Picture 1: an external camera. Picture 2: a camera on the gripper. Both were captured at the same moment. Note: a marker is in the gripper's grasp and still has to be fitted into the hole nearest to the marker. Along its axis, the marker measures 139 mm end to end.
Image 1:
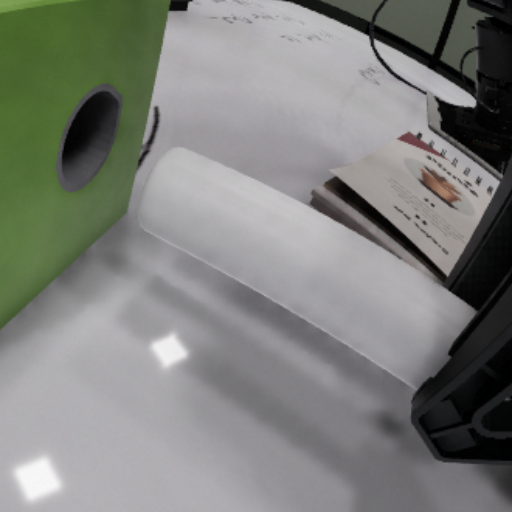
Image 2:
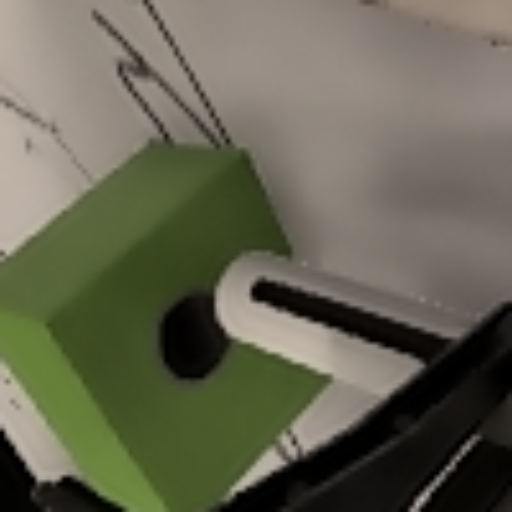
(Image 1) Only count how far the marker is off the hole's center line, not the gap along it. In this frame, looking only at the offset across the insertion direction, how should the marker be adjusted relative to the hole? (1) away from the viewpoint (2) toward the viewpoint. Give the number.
2
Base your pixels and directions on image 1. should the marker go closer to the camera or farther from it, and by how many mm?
closer to the camera, 9.7 mm
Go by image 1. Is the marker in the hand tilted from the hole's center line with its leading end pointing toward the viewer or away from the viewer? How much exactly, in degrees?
5 deg away
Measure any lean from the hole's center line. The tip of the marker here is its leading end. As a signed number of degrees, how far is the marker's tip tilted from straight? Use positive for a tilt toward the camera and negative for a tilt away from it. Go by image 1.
-5°
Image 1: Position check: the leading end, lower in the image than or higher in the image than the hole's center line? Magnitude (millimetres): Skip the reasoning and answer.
3.4 mm lower
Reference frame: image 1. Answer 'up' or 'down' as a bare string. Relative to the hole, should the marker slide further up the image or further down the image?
up
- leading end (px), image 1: (158, 186)
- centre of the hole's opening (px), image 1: (92, 137)
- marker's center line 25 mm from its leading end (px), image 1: (281, 248)
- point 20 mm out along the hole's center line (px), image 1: (198, 183)
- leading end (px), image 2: (246, 293)
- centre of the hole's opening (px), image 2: (195, 336)
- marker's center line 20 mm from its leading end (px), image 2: (321, 319)
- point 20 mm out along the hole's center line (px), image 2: (262, 355)
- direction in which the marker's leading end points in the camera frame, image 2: [-0.74, -0.29, 0.60]
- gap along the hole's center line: 11.5 mm
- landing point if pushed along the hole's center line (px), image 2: (208, 285)
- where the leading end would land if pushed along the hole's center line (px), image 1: (105, 162)
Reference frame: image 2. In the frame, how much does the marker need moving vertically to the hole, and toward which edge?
10.3 mm, toward the bottom edge
